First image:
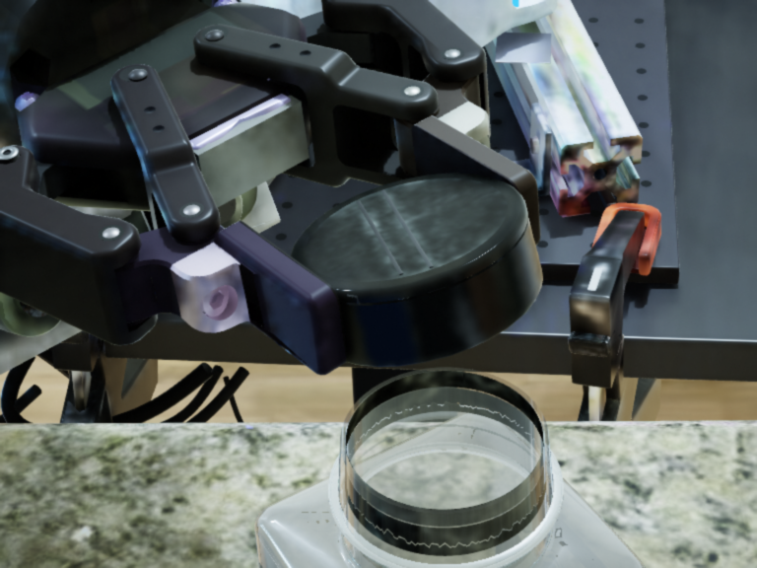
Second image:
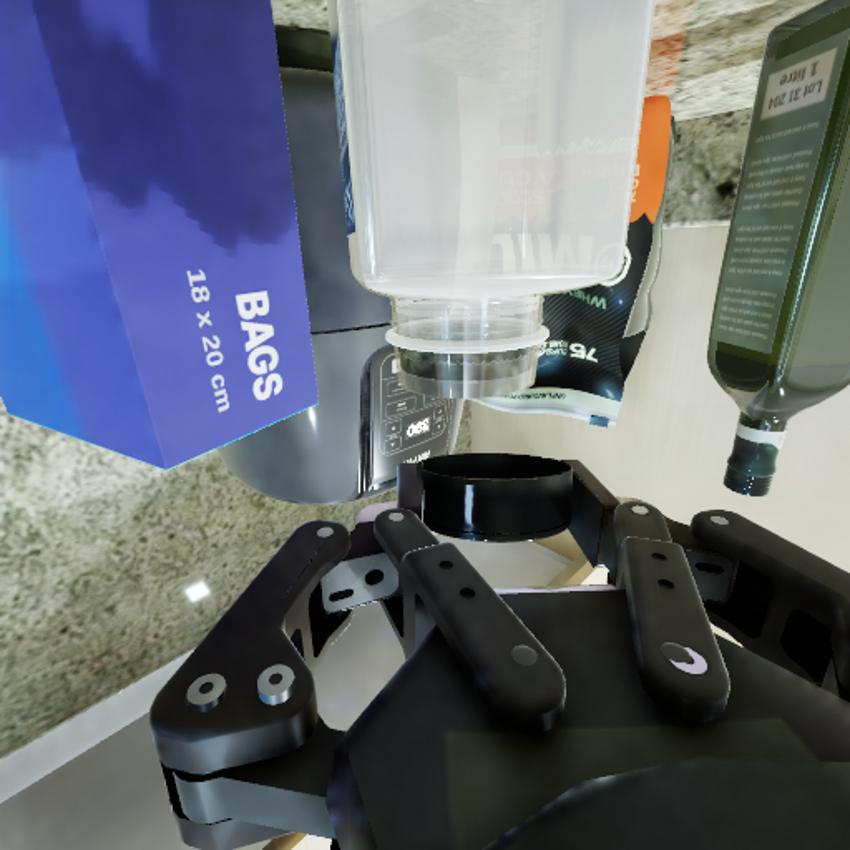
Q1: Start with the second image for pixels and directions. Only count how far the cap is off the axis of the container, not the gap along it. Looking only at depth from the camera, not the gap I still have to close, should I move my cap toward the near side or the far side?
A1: Toward the far side.

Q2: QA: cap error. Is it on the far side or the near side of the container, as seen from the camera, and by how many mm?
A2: Near side, 12.6 mm

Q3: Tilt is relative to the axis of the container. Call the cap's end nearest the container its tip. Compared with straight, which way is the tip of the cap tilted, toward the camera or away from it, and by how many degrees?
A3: Away from the camera, 17°

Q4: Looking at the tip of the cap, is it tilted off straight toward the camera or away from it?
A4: Away

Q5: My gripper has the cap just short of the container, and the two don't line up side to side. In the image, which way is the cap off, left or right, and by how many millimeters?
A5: Right, 9.5 mm
